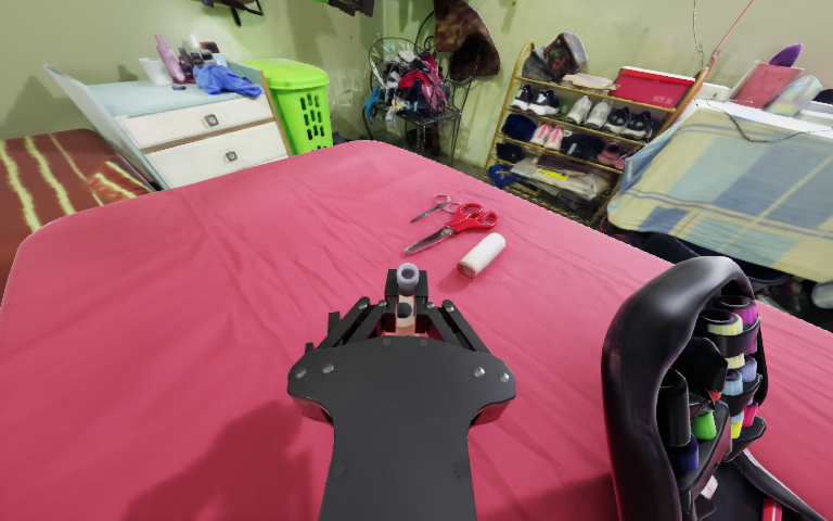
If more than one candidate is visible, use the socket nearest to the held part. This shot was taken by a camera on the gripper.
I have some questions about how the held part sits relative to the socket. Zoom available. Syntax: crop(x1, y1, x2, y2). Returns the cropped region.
crop(350, 230, 460, 340)
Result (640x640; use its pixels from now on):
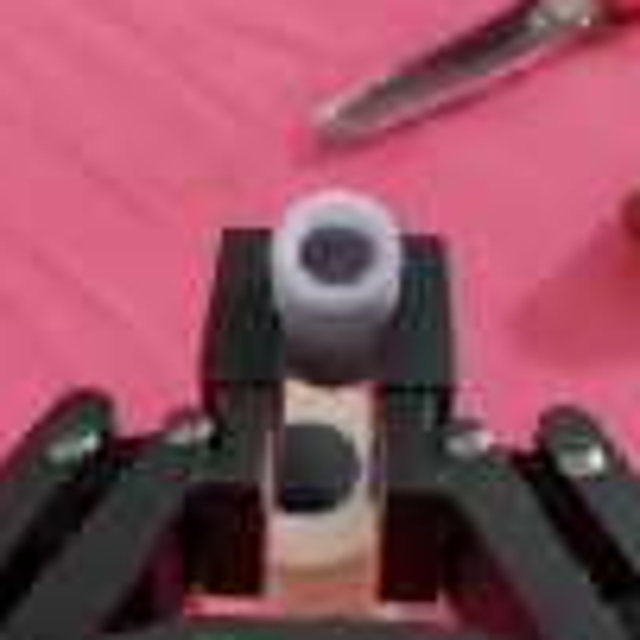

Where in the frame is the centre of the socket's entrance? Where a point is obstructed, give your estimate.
(305, 466)

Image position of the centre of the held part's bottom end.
(332, 338)

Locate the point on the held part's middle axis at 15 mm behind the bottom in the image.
(334, 287)

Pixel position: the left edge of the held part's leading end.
(274, 337)

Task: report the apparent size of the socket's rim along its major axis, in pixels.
110

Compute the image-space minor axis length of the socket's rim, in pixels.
94

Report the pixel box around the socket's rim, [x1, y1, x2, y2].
[250, 421, 360, 515]

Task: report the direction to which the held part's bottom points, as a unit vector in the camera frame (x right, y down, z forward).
[-0.05, 0.44, 0.90]

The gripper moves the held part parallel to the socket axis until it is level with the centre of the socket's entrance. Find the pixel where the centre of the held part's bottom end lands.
(326, 466)

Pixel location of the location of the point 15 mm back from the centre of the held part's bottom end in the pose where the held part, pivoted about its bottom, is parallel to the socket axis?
(335, 244)

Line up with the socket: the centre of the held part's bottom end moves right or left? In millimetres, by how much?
2.5 mm left

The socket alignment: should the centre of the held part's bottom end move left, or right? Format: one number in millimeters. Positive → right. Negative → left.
-2.5

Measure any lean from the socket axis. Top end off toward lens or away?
toward

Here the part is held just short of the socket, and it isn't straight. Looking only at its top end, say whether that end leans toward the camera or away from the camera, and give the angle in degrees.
Toward the camera, 19.4°

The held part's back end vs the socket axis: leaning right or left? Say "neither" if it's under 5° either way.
neither
